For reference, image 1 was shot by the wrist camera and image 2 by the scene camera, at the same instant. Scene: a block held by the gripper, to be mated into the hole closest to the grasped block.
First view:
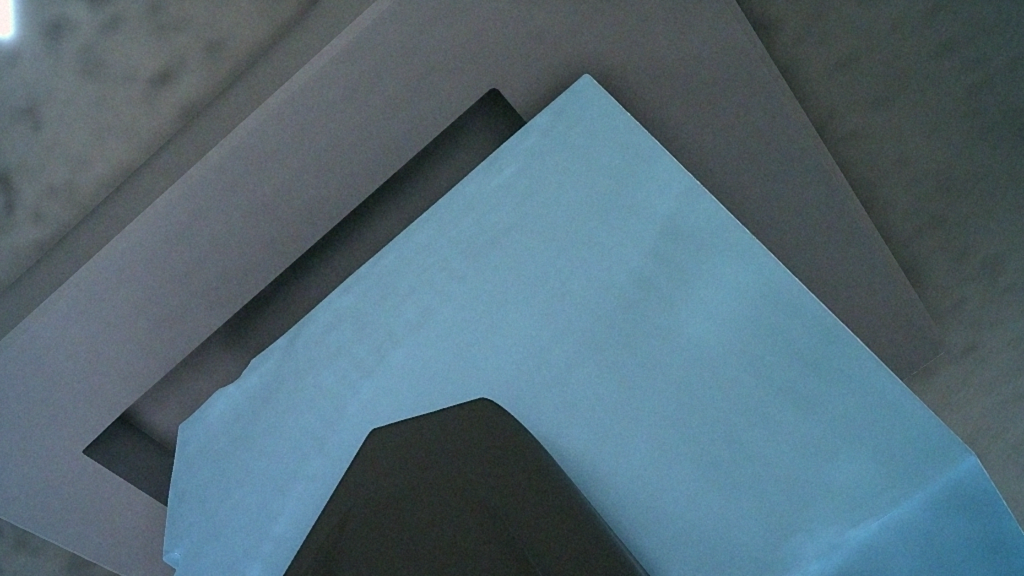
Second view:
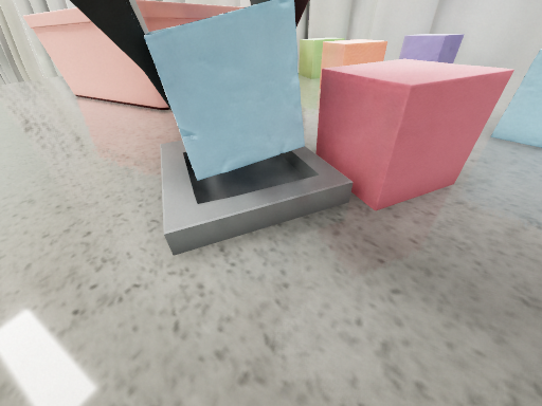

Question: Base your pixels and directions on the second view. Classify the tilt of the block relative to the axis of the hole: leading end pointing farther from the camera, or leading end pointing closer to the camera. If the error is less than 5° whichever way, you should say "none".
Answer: none

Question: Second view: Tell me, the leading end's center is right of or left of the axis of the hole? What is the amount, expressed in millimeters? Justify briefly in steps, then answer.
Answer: Leading end at (238, 144), hole at (243, 162)
Gap along the axis ≈ 7.5 mm
Pushed straight in, it lands at (240, 155)
Its miss has a component of 2.9 px left
Scale that way ≈ 1.62 px/mm
Offset = 2.9 / 1.62 = 1.8 mm
Final answer: left, 1.8 mm

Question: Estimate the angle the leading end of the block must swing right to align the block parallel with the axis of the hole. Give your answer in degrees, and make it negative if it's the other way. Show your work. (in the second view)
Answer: Leading end at (238, 144)
50 mm back along its center line: (213, 48)
If it were straight, that would be at (226, 46)
The difference has a component of 12.7 px left
At about 2.09 px/mm, that's 12.7 / 2.09 = 6.1 mm
Its back end leans asin(6.1 / 50) = 7° that way, so its leading end points right
Final answer: -7

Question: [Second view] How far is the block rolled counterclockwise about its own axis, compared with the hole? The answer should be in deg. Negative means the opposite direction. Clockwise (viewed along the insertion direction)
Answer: -1

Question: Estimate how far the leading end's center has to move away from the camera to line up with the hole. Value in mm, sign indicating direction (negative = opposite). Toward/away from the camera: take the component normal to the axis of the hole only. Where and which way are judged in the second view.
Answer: -10.1

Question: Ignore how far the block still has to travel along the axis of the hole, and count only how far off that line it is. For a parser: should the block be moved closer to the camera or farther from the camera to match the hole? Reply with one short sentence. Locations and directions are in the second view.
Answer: It should be moved closer to the camera.
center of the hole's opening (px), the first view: (458, 428)
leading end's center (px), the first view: (538, 422)
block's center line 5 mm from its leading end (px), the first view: (547, 447)
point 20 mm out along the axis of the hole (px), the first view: (493, 549)
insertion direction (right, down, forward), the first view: [-0.24, -0.55, 0.80]
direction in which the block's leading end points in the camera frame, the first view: [-0.19, -0.46, 0.87]
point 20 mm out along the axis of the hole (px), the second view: (239, 129)
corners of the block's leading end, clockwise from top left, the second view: (186, 142), (267, 119), (305, 146), (195, 182)
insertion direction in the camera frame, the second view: [0.04, 0.80, 0.60]
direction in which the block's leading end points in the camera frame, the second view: [0.16, 0.77, 0.62]
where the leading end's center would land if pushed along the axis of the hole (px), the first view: (522, 383)

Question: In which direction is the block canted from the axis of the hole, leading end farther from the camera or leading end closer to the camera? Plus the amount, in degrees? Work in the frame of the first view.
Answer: farther, 7°

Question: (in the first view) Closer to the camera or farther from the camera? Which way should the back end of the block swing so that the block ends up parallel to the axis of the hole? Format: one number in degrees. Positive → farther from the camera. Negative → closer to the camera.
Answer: 7
